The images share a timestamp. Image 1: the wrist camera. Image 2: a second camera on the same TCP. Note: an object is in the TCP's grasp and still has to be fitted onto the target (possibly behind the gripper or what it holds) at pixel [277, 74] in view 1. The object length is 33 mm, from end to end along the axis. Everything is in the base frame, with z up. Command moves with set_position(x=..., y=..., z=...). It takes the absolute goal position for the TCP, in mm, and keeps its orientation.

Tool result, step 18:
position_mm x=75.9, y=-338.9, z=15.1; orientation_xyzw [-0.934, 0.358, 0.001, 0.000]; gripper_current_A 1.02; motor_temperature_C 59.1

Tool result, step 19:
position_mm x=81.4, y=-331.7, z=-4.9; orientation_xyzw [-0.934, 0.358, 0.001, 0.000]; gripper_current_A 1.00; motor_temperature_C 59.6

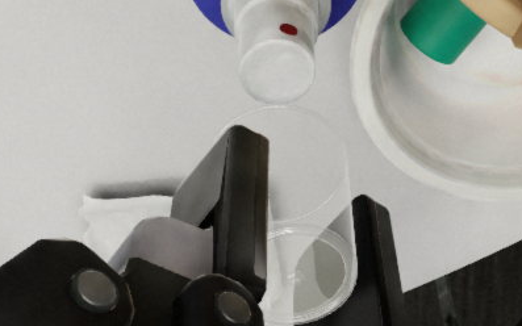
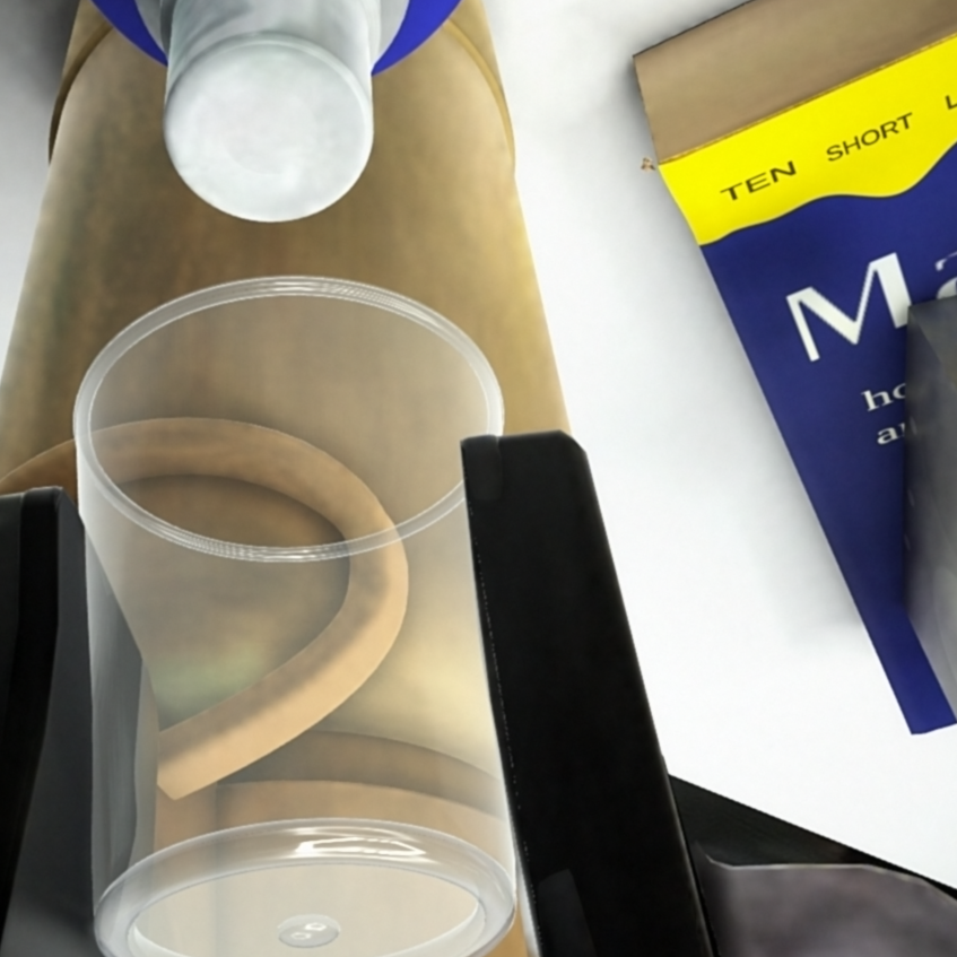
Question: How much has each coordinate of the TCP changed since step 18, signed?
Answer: x=5.5, y=7.2, z=-20.0
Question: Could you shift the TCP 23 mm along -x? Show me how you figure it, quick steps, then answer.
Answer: Now at x=81.4, y=-331.7, z=-4.9
Move by x=-23.0, y=0.0, z=0.0
x: 81.4 - 23.0 = 58.4
y: -331.7 + 0.0 = -331.7
z: -4.9 + 0.0 = -4.9
=> set_position(x=58.4, y=-331.7, z=-4.9)
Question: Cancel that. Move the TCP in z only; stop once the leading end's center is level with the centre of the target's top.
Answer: set_position(x=81.4, y=-331.7, z=-39.8)
